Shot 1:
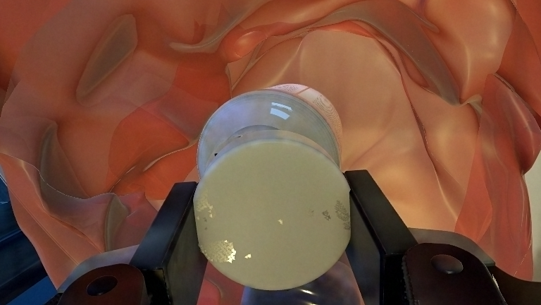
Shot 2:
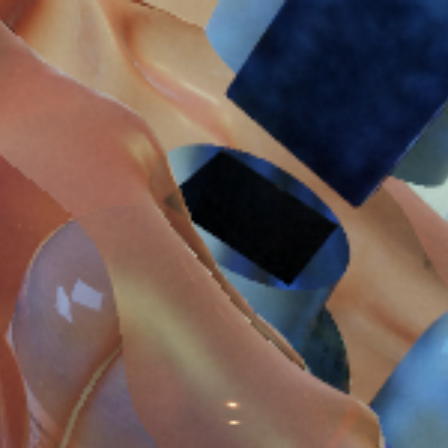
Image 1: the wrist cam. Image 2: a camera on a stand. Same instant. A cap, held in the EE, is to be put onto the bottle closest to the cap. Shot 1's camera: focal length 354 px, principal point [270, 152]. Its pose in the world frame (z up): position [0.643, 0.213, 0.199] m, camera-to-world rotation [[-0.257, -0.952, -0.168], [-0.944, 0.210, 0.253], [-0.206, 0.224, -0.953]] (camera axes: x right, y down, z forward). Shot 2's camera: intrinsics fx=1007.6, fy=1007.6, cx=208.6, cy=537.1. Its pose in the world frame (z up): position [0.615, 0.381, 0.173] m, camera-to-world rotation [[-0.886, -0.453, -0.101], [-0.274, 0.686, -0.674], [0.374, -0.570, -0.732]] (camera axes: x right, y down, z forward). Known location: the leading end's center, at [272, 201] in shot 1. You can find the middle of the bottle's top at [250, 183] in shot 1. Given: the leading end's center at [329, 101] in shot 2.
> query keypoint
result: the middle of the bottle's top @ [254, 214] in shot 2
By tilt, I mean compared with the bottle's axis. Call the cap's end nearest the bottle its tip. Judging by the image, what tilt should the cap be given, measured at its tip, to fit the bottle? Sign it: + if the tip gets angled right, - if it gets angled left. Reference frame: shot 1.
12°
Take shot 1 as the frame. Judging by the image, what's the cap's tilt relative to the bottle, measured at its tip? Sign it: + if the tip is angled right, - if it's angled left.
-12°
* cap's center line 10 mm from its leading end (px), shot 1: [273, 217]
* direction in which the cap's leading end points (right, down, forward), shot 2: [-0.47, 0.67, 0.58]
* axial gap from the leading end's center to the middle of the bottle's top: 15.0 mm
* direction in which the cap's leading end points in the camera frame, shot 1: [0.00, -0.23, 0.97]
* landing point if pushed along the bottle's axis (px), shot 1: [282, 184]
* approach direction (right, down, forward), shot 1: [0.21, -0.22, 0.95]
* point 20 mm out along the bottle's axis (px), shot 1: [230, 207]
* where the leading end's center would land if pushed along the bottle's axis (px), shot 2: [283, 189]
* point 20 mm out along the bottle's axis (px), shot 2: [317, 89]
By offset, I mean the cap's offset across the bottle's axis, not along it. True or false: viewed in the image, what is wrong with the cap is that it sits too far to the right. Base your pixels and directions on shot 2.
True
